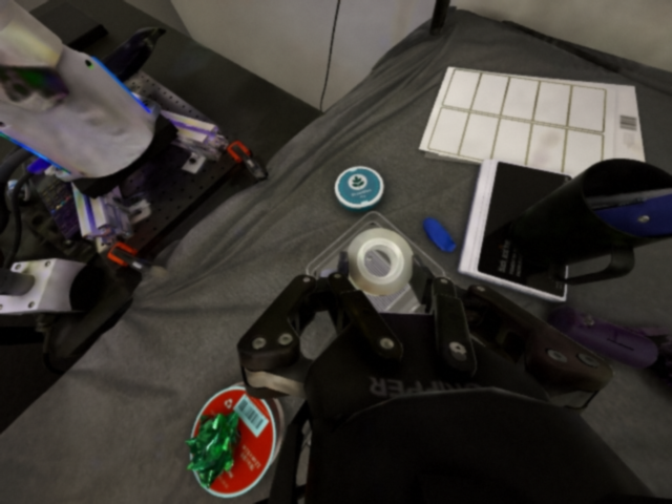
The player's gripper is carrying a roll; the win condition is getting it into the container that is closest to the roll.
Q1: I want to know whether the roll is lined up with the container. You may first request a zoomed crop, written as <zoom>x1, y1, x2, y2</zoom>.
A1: <zoom>240, 180, 460, 400</zoom>
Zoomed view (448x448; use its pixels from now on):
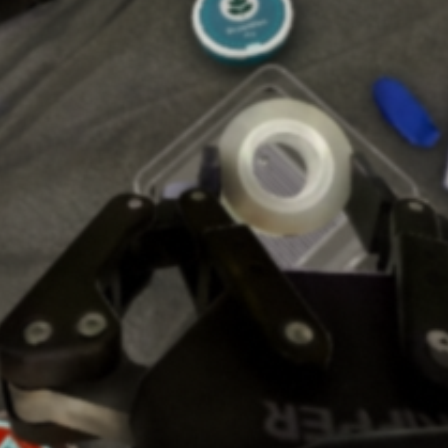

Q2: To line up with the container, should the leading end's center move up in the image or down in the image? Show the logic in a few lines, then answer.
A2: Leading end at (276, 172), container at (271, 187)
Gap along the axis ≈ 21.7 mm
Pushed straight in, it lands at (272, 184)
Its miss has a component of 3.6 px up in the image
Scale that way ≈ 2.05 px/mm
Offset = 3.6 / 2.05 = 1.8 mm
Answer: Down

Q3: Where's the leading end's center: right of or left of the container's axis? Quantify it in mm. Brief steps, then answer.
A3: Leading end at (276, 172), container at (271, 187)
Gap along the axis ≈ 21.7 mm
Pushed straight in, it lands at (272, 184)
Its miss has a component of 1.5 px right
Scale that way ≈ 2.13 px/mm
Offset = 1.5 / 2.13 = 0.7 mm
Answer: 0.7 mm right

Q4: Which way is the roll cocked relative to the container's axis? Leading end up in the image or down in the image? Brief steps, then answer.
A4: Leading end at (276, 172)
10 mm back along its center line: (280, 168)
If it were straight, that would be at (278, 165)
The difference has a component of 2.4 px down in the image
At about 2.37 px/mm, that's 2.4 / 2.37 = 1.0 mm
Its upper end leans asin(1.0 / 10) = 6° that way, so its leading end points up in the image
Answer: Up
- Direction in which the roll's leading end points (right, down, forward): [0.01, 0.22, 0.98]
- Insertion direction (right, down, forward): [0.10, 0.32, 0.94]
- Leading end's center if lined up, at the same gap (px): (274, 176)
